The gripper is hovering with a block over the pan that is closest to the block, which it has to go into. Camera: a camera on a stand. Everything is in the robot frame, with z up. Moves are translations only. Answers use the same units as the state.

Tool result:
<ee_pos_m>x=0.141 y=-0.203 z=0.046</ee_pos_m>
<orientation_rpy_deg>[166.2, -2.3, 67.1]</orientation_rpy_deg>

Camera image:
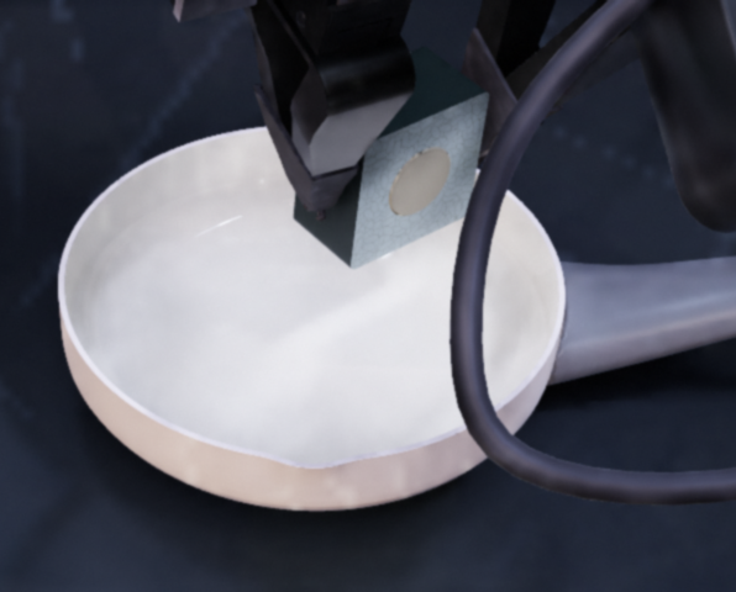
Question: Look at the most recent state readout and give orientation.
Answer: [166.2, -2.3, 67.1]

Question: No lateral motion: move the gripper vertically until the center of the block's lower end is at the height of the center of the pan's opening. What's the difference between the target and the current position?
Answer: x=0.000 y=0.000 z=-0.004
